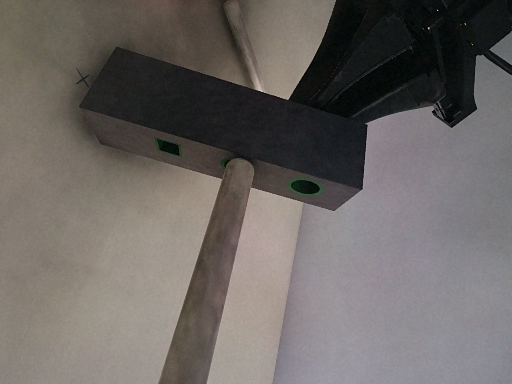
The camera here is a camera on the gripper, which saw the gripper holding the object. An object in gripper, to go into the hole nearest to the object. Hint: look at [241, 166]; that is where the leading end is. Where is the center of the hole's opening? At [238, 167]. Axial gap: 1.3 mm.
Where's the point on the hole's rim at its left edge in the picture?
[223, 163]

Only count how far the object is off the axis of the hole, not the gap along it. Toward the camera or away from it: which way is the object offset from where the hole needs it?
Toward

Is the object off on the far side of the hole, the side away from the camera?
No

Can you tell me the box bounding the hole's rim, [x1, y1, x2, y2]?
[224, 159, 252, 175]

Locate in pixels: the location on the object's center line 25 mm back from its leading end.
[230, 205]

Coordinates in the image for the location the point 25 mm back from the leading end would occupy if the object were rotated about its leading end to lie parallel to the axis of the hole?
[228, 210]

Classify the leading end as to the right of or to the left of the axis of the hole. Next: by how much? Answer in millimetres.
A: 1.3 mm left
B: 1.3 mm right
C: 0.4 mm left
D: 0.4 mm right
B

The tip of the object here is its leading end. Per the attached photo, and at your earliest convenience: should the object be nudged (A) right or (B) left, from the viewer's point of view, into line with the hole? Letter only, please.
B

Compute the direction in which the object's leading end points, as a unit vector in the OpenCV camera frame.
[0.16, -0.77, 0.62]

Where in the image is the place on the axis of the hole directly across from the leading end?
[237, 169]

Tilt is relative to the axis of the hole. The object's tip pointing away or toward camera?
away

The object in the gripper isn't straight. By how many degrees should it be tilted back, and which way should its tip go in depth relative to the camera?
14°, tip toward the camera

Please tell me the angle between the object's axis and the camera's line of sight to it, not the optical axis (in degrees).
47

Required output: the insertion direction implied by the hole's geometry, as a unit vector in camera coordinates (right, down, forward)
[0.22, -0.88, 0.42]
